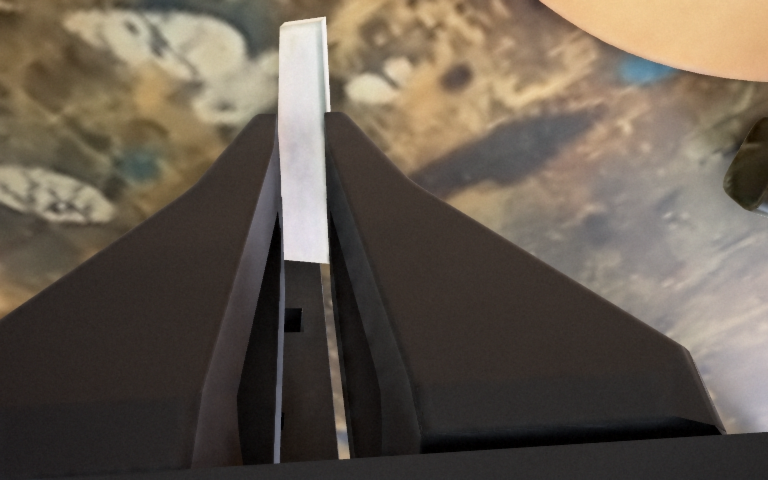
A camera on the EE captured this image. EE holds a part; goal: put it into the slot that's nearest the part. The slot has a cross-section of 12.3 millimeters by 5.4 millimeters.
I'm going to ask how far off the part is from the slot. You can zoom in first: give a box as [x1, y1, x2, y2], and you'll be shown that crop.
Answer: [110, 0, 520, 410]
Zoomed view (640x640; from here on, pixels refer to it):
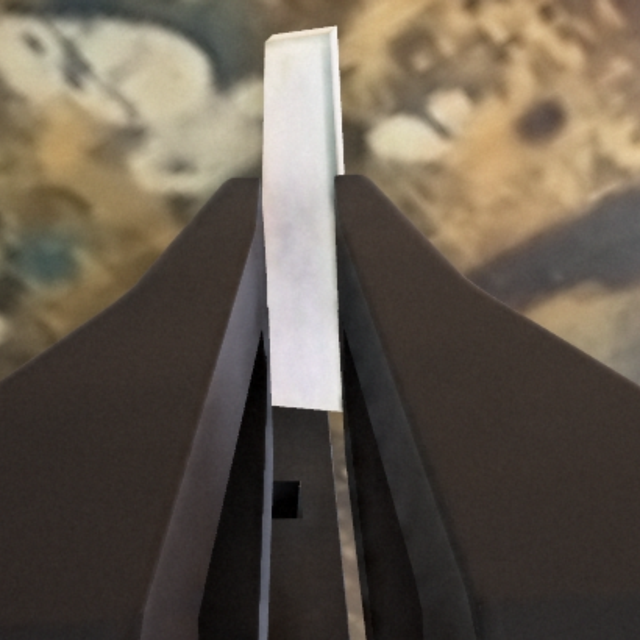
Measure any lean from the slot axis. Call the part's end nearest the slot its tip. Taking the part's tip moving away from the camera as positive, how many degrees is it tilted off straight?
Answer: -12.8°
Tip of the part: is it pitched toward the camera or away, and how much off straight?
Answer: Toward, 12.8°
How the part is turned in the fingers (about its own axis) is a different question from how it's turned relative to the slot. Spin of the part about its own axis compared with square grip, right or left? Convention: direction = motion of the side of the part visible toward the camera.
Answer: Left
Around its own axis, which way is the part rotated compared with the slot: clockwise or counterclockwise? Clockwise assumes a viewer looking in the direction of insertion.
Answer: Clockwise
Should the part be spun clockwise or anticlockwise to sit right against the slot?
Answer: anticlockwise
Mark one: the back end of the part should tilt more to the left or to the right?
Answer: right
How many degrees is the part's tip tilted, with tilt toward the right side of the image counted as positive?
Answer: 4.8°
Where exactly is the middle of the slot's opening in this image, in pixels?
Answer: [243, 500]
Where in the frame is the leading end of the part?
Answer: [307, 403]
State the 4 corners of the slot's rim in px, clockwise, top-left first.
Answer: [185, 481], [299, 481], [302, 518], [184, 520]
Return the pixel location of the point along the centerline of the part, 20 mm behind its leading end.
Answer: [303, 217]
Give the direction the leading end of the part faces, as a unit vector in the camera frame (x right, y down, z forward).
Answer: [-0.03, 0.87, 0.50]
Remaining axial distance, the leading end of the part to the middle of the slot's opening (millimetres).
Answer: 15.1 mm
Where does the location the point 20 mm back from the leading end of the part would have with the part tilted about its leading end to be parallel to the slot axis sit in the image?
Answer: [320, 243]
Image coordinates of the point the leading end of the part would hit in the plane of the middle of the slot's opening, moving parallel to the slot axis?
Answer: [298, 504]
